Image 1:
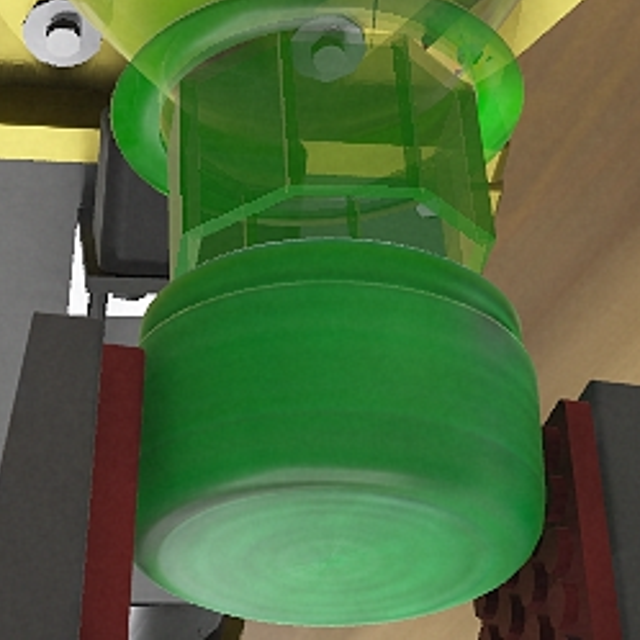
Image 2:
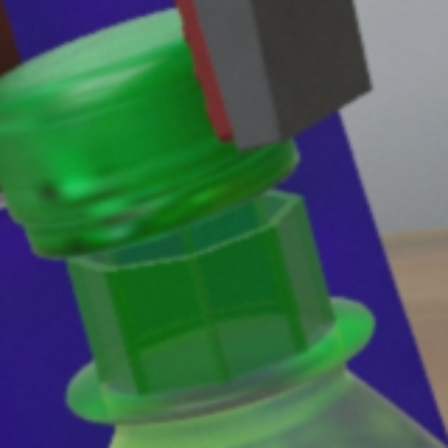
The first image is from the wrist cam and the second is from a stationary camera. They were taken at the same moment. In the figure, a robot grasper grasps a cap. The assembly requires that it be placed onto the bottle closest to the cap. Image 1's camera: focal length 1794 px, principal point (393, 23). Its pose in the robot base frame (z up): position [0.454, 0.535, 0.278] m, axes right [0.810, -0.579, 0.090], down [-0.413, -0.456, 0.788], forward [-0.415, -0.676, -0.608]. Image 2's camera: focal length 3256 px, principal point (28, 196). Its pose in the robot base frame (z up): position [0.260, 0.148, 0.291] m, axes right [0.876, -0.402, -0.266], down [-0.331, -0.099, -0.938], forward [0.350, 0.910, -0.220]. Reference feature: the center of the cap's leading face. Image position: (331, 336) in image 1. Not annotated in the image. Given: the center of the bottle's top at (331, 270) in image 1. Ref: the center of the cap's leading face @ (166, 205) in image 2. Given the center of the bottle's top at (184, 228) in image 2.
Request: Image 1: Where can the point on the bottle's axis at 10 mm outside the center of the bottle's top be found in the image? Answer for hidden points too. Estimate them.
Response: (341, 394)
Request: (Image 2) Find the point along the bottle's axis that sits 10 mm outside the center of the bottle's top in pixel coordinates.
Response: (158, 134)
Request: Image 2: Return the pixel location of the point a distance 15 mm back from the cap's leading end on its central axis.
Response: (116, 65)
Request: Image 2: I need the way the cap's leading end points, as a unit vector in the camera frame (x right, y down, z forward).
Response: [0.33, 0.92, 0.18]
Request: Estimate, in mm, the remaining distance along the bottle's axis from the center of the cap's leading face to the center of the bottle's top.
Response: 4 mm
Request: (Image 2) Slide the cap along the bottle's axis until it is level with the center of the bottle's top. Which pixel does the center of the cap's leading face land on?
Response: (175, 239)
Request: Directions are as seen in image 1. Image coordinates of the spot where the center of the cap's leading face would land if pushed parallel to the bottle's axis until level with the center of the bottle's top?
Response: (328, 294)
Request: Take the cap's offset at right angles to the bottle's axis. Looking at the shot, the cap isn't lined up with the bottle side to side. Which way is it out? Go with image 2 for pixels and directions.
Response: Left
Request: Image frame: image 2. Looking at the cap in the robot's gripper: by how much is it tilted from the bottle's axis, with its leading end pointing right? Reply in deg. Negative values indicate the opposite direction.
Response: 4
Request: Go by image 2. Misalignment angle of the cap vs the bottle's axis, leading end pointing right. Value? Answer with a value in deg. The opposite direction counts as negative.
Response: 4
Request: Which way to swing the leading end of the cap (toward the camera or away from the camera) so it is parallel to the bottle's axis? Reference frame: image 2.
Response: Away
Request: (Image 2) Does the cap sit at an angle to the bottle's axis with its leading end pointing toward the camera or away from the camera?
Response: Toward
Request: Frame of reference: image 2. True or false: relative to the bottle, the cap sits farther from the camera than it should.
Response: False
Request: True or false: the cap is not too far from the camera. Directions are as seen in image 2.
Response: True
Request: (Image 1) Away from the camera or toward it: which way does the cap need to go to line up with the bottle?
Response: toward
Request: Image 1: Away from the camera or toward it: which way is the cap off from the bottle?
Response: away
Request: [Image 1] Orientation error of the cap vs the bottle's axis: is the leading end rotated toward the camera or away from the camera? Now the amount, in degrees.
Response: Away, 1°
